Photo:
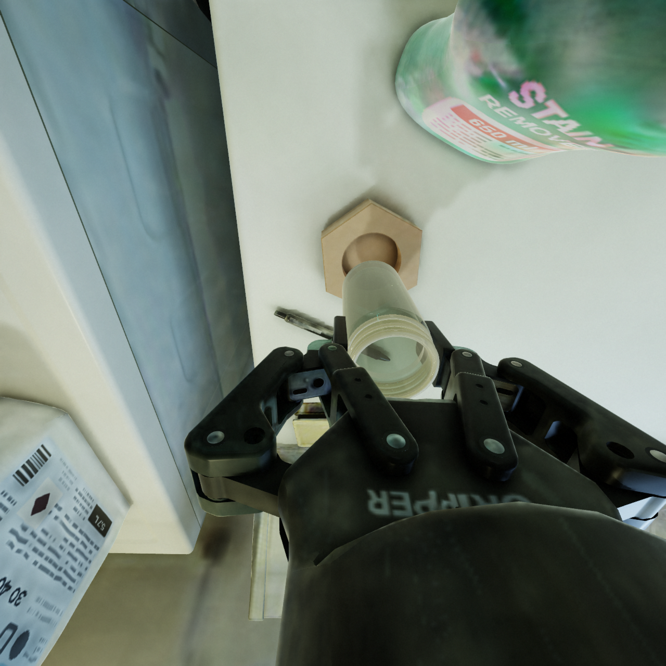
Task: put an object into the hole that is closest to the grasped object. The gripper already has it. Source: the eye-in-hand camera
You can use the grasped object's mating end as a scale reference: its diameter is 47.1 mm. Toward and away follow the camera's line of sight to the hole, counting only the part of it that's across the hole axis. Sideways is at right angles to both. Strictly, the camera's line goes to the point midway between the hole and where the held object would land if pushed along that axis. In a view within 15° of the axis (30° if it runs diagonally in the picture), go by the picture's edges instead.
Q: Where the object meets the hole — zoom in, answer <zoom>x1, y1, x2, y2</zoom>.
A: <zoom>260, 180, 480, 400</zoom>
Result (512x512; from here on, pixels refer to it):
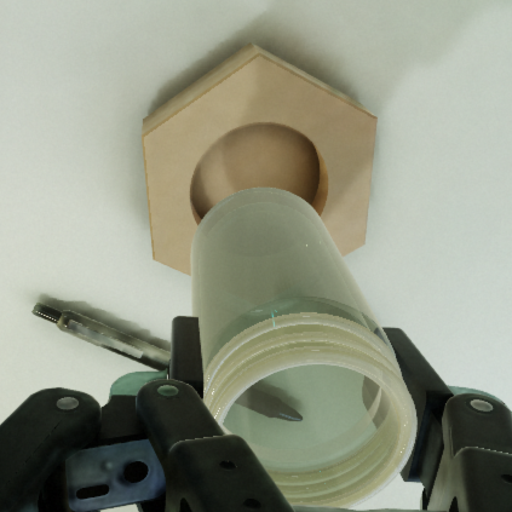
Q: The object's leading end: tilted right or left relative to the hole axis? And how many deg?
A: 1 deg right
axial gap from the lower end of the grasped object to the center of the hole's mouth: 29 mm
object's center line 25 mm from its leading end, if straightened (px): [268, 284]
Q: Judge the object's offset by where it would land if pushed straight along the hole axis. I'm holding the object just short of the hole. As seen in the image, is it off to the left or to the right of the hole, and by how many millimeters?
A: To the left, 7 mm
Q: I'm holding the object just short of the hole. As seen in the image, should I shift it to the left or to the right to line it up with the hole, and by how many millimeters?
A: To the right, 7 mm
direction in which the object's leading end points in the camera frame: [0.02, -0.50, 0.86]
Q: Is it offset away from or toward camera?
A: Away
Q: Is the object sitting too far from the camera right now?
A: Yes
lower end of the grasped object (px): [258, 252]
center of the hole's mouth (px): [258, 193]
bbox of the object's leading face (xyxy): [191, 186, 325, 311]
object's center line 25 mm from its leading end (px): [266, 281]
